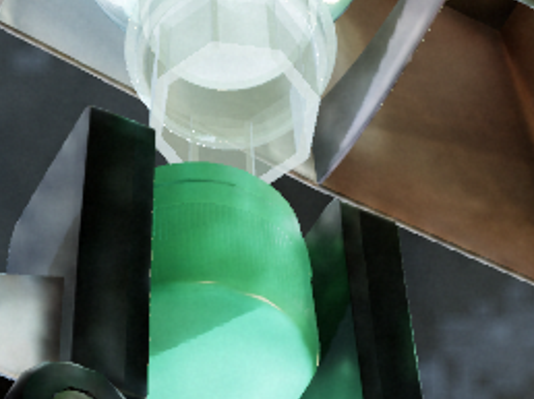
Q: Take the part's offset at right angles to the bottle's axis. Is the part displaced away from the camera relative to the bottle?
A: Yes
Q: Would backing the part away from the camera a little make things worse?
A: Yes
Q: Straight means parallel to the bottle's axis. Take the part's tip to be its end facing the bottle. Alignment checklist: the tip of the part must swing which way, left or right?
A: right
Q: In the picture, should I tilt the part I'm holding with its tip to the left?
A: No
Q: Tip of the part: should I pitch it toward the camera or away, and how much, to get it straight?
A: Away, 8°
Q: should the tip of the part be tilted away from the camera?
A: yes
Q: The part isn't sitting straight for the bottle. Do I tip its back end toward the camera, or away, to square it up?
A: Toward
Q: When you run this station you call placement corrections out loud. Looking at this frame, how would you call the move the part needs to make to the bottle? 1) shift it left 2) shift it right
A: 2
